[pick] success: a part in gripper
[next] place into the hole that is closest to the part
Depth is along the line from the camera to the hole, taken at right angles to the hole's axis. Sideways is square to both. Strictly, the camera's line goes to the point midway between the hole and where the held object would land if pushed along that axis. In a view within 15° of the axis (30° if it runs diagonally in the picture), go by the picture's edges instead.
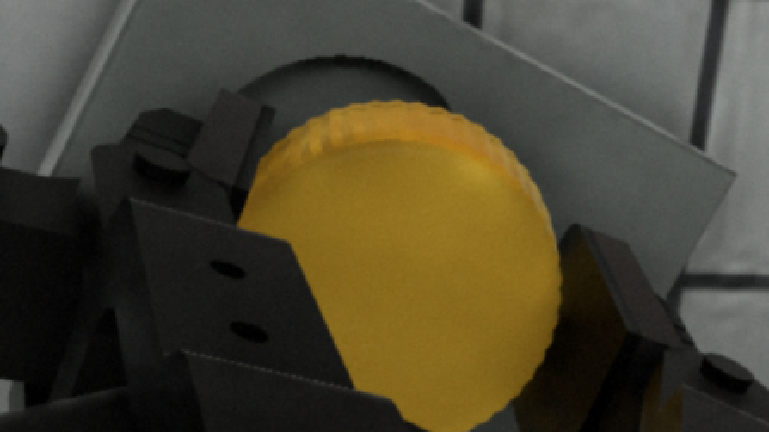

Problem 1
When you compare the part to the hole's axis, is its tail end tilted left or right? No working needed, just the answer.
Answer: Left
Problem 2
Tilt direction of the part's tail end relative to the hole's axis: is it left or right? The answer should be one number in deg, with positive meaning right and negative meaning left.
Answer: -9
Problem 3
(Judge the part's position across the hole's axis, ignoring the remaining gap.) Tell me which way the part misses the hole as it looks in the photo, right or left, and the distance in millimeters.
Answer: Right, 3 millimeters
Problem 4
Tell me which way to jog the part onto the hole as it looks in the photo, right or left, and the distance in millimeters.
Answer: Left, 3 millimeters
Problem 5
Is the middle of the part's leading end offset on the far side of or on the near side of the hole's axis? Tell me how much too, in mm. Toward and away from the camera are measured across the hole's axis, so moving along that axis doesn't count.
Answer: Far side, 2 mm
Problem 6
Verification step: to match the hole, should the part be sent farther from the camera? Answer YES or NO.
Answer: NO
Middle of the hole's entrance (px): [336, 210]
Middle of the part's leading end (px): [390, 259]
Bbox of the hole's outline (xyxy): [177, 55, 487, 354]
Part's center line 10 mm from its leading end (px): [391, 289]
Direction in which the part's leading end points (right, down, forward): [-0.07, -0.34, 0.94]
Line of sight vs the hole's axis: 20 degrees
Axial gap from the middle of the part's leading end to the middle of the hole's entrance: 19 mm
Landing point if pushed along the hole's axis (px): [361, 212]
